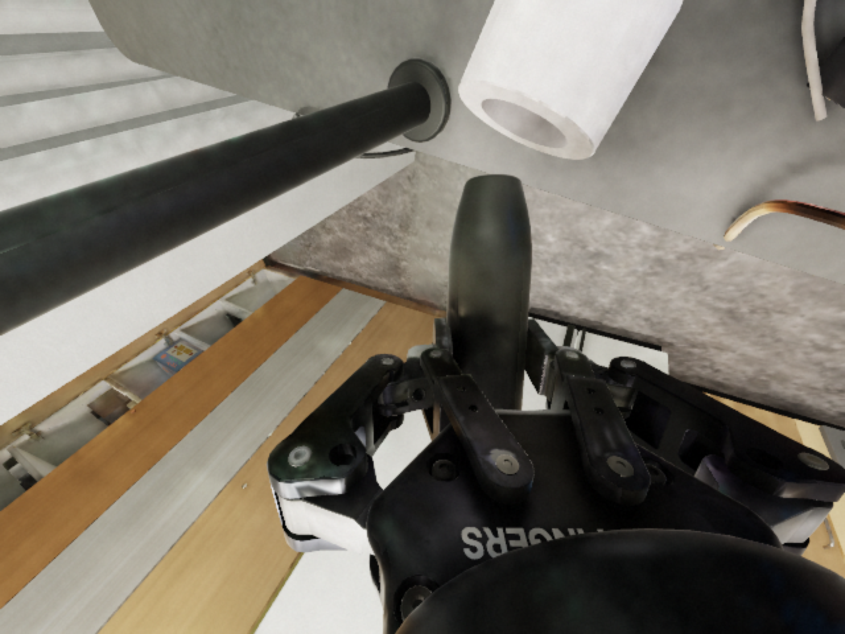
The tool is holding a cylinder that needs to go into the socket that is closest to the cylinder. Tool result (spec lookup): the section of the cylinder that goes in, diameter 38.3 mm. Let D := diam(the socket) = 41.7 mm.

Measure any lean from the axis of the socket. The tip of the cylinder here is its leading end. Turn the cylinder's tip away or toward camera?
toward

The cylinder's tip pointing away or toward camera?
away

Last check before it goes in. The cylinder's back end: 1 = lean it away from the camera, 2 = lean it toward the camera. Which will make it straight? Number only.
1

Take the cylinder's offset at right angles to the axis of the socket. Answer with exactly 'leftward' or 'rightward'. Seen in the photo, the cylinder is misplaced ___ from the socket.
leftward

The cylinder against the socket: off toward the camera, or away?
toward the camera

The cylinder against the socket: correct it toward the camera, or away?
away

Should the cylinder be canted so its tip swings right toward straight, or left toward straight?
Right
